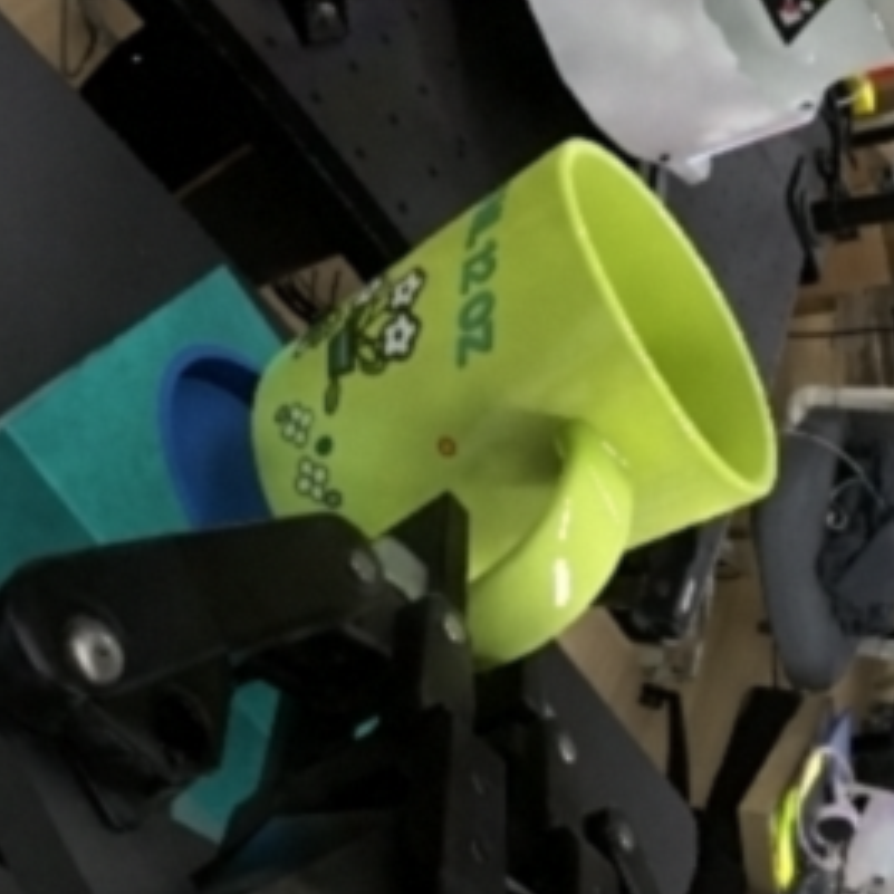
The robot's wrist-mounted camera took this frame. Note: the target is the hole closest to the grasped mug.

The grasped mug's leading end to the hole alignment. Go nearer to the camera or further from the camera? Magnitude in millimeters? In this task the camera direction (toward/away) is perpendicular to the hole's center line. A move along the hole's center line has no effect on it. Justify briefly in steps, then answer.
Leading end at [373, 478], hole at [281, 492]
Gap along the axis ≈ 23.8 mm
Pushed straight in, it lands at [304, 516]
Its miss has a component of 7.7 px further from the camera
Scale that way ≈ 1.61 px/mm
Offset = 7.7 / 1.61 = 4.8 mm
=> 4.8 mm nearer
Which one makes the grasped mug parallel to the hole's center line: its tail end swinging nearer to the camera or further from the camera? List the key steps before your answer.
If it were straight, the grasped mug would be seen about 69° from end-on
It's seen about 52° from end-on
Its tail end leans 69 - 52 = 17° nearer to the camera, so its leading end points further from the camera
=> further
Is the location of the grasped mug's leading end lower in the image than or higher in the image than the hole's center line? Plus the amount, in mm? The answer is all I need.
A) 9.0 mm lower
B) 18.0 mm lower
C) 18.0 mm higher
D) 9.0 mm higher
A
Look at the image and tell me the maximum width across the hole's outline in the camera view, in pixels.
314
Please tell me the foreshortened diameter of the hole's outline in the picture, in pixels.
146
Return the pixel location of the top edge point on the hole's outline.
[205, 357]
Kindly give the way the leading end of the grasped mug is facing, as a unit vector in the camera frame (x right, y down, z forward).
[-0.67, 0.33, 0.66]
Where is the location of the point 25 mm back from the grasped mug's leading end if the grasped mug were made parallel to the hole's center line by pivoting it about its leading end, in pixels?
[452, 435]
